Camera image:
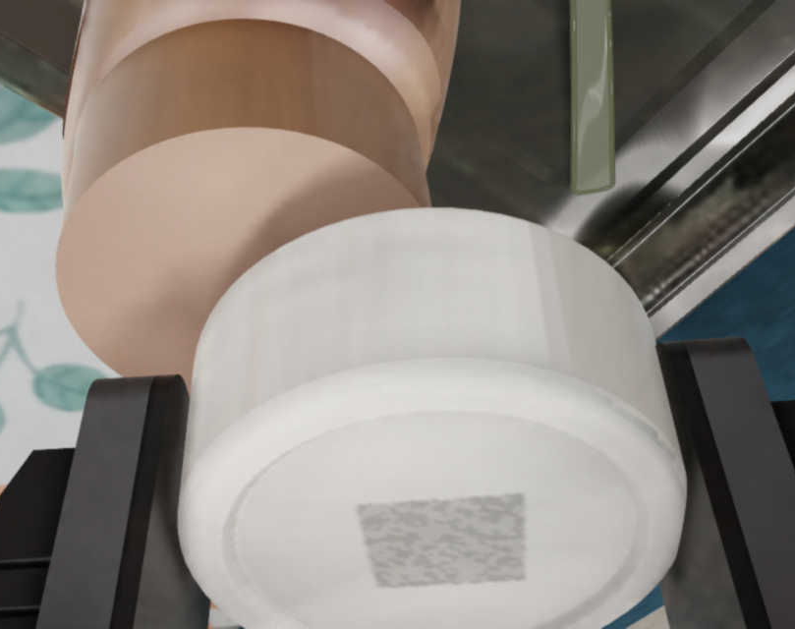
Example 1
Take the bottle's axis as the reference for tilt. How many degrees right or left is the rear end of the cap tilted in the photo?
4° left.

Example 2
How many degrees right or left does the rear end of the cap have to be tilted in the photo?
4° right.

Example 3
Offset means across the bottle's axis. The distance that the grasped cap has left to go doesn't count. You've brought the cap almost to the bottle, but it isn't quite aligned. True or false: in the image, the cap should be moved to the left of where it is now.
True

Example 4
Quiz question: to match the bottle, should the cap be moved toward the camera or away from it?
Toward it
